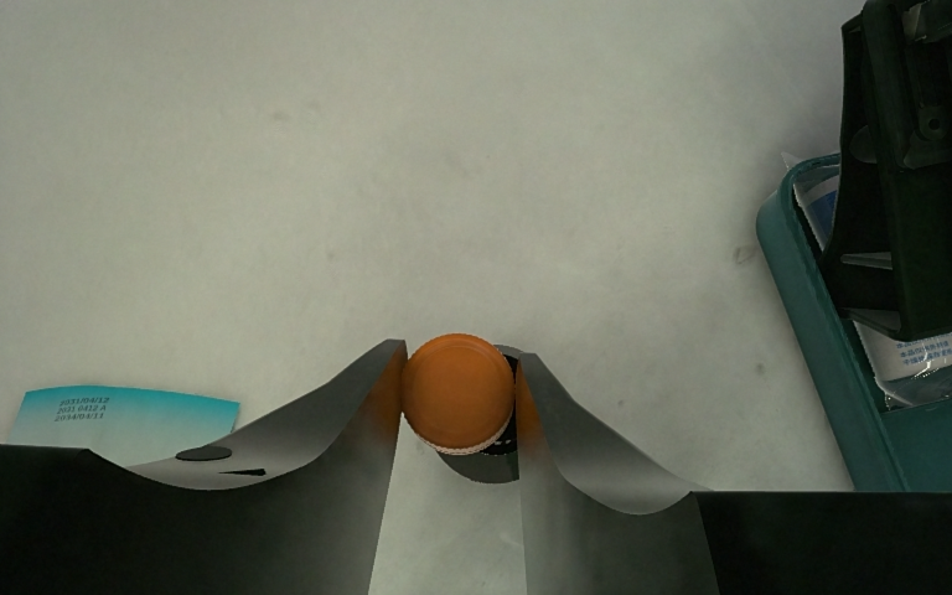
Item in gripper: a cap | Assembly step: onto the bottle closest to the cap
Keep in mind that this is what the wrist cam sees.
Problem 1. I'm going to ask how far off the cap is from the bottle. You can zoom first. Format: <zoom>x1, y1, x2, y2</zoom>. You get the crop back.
<zoom>340, 210, 610, 480</zoom>
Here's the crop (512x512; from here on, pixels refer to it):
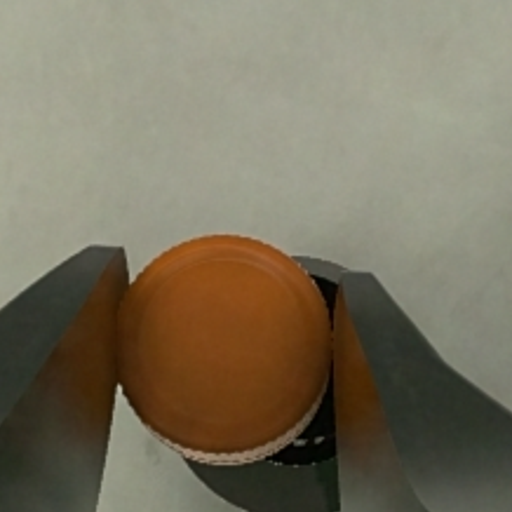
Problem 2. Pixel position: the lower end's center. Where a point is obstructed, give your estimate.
[226, 357]
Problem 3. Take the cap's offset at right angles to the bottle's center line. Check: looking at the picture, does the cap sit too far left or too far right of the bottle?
Too far left
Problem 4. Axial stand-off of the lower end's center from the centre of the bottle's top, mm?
Hard to tell from nearly end-on: about 0 to 9 mm. A look from the side would settle it.
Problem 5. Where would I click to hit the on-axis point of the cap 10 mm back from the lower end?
[223, 347]
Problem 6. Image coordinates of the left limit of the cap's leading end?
[123, 357]
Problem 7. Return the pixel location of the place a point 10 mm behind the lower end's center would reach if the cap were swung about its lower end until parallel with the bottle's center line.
[224, 347]
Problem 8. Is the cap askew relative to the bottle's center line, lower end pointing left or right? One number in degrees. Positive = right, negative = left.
0
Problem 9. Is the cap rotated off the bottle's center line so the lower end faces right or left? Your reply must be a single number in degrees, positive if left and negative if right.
0
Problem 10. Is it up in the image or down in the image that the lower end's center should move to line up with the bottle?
Up
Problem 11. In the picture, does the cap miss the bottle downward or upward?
It misses downward in the picture.
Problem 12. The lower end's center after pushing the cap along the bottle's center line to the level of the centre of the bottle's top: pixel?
[226, 360]
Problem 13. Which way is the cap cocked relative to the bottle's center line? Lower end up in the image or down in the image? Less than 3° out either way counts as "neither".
neither
